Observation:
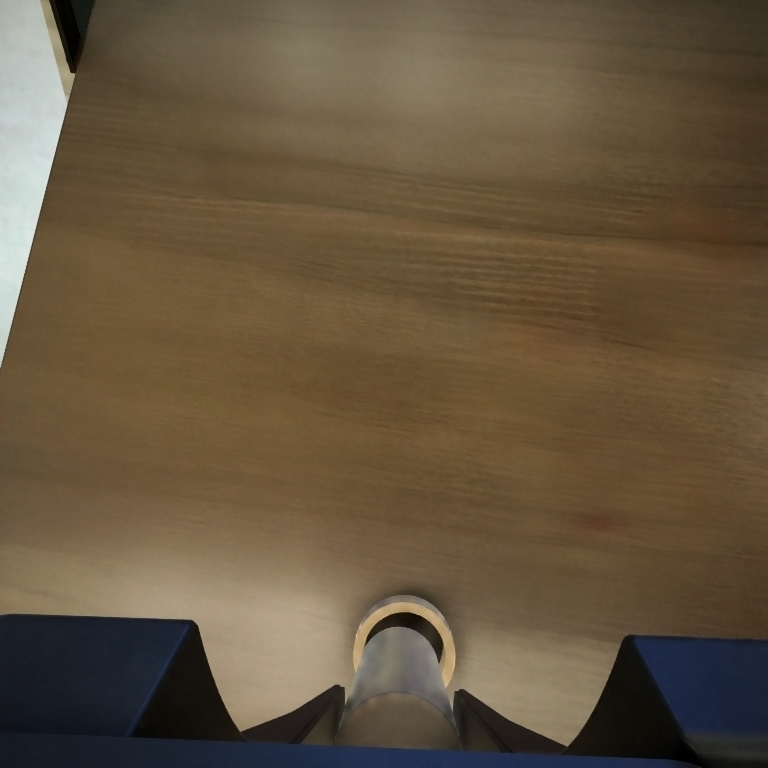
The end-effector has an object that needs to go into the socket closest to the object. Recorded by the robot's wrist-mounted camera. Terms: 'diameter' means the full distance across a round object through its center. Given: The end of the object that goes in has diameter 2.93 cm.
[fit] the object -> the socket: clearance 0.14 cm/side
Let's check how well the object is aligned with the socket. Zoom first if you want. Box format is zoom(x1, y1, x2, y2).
zoom(310, 548, 530, 768)
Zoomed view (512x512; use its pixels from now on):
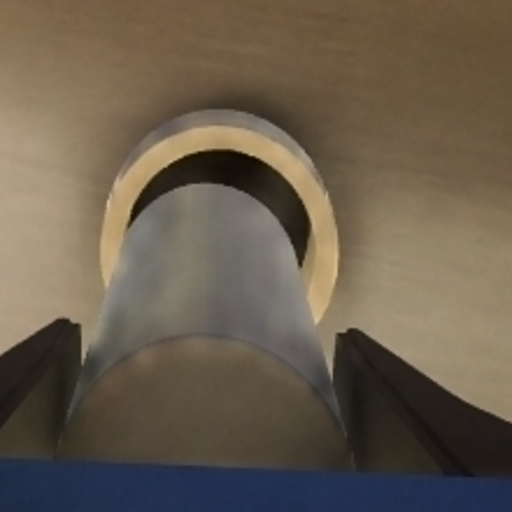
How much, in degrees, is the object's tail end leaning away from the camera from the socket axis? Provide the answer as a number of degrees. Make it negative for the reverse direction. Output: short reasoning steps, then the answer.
Leading end at (207, 281)
50 mm back along its center line: (207, 381)
If it were straight, that would be at (207, 417)
The difference has a component of 35.3 px nearer to the camera
At about 8.94 px/mm, that's 35.3 / 8.94 = 3.9 mm
Its tail end leans asin(3.9 / 50) = 4° that way, so its leading end points further from the camera
Answer: -4
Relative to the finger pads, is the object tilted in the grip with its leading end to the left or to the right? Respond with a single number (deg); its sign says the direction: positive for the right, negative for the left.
0
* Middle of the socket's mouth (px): (219, 250)
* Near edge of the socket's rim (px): (217, 148)
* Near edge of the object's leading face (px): (205, 182)
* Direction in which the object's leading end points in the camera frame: [0.03, 0.25, 0.97]
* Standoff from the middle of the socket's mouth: 14.7 mm
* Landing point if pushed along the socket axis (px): (207, 252)
